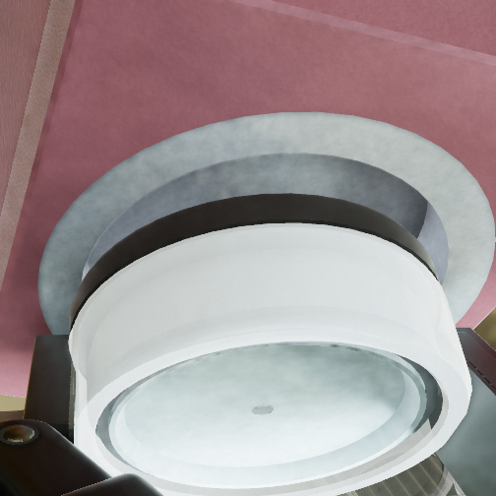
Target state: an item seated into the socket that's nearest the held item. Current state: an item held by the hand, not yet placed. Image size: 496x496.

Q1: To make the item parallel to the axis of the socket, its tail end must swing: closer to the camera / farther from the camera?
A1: closer
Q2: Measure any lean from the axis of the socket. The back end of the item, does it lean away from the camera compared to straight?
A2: Yes
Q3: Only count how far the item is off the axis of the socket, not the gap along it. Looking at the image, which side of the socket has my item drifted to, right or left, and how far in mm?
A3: Left, 3.1 mm
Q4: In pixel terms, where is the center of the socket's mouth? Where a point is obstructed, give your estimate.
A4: (261, 291)
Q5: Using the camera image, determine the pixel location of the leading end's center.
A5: (248, 312)
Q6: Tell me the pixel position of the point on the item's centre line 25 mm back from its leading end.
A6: (264, 425)
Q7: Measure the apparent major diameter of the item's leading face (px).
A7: 366 px
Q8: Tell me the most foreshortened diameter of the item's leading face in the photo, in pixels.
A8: 203 px
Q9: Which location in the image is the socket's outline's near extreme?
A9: (241, 157)
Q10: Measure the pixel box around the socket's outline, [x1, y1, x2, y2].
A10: [80, 152, 447, 390]
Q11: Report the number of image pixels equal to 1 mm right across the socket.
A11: 5.0
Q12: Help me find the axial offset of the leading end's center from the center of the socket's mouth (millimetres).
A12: 5.0 mm
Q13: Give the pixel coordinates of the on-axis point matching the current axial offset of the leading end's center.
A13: (264, 311)
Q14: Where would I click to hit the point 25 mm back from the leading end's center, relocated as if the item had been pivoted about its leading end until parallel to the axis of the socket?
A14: (264, 420)
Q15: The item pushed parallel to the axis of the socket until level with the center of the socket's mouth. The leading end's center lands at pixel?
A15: (245, 292)
